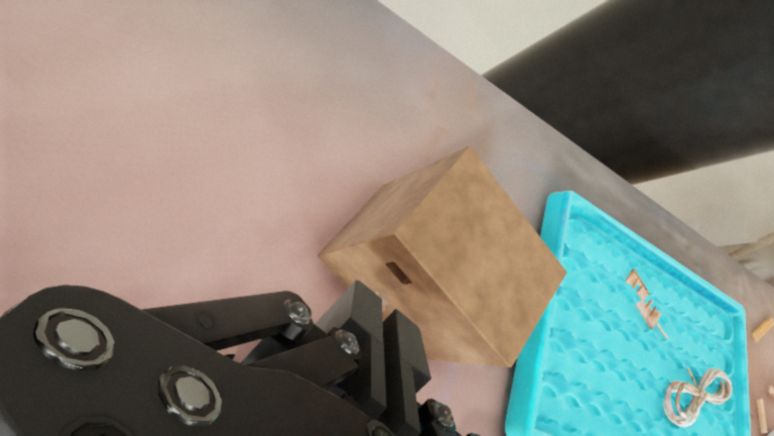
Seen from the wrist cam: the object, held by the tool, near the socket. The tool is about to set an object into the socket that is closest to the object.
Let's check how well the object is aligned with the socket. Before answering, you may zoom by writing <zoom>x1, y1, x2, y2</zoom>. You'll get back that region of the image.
<zoom>330, 220, 440, 330</zoom>
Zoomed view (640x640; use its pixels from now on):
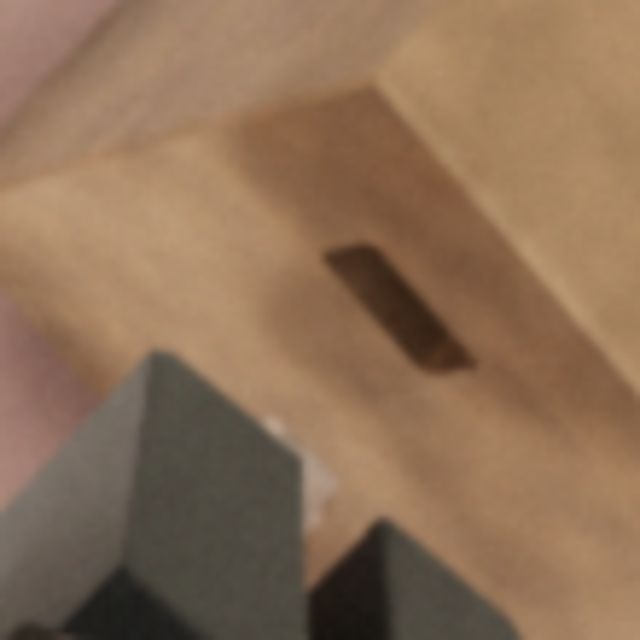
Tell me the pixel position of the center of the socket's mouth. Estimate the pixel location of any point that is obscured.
(398, 310)
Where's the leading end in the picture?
(300, 448)
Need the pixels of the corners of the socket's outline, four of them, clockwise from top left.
(316, 253), (372, 241), (482, 368), (423, 375)
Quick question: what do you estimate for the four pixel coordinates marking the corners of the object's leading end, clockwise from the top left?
(255, 416), (275, 413), (345, 481), (324, 483)
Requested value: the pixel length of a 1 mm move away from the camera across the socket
10.4
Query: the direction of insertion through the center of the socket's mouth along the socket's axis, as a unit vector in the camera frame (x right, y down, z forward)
[0.58, -0.65, 0.49]
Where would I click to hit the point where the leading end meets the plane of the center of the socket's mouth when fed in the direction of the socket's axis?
(406, 316)
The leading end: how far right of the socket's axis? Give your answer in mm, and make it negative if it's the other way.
0.4
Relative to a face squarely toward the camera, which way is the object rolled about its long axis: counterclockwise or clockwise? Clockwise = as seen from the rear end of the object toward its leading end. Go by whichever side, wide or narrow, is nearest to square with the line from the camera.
clockwise
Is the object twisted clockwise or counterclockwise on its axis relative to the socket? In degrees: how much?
2° clockwise
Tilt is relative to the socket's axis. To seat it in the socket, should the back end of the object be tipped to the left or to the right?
left
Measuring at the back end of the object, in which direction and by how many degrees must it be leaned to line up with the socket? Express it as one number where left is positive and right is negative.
+6°
